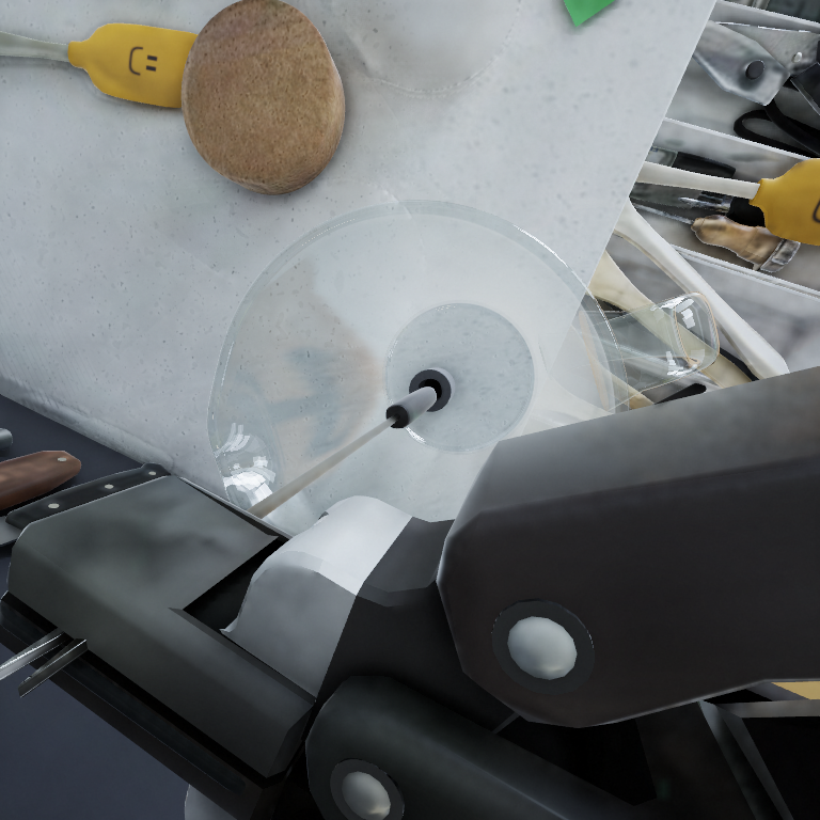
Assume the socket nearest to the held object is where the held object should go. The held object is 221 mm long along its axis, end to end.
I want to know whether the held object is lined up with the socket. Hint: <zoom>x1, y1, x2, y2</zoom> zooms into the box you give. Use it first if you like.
<zoom>370, 340, 480, 450</zoom>
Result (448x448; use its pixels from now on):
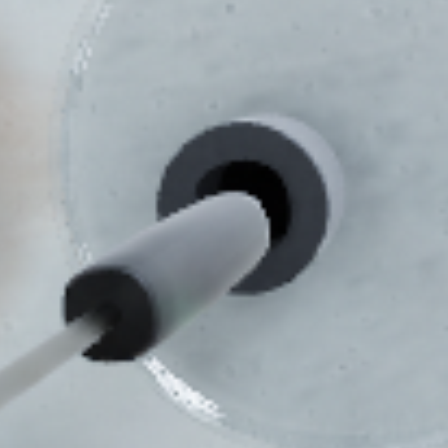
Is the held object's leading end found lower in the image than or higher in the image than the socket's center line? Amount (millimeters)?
lower, 0.6 mm
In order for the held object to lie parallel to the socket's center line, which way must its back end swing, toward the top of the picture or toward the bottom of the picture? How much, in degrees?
up, 1 deg
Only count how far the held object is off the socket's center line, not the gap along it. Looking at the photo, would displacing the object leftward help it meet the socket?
Yes
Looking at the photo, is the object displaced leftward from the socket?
No
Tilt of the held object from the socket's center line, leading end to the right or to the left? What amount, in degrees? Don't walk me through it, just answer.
right, 1 deg
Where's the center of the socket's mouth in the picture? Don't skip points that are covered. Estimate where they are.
(241, 209)
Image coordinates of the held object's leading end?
(232, 230)
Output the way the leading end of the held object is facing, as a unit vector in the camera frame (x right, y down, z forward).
[0.21, -0.15, 0.97]
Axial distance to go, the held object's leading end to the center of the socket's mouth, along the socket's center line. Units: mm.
Unclear when looking along the axis: about 16 to 45 mm. A side view would help.
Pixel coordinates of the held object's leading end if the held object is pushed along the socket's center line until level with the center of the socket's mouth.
(258, 212)
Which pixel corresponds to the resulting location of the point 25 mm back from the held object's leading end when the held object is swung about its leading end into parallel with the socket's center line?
(204, 249)
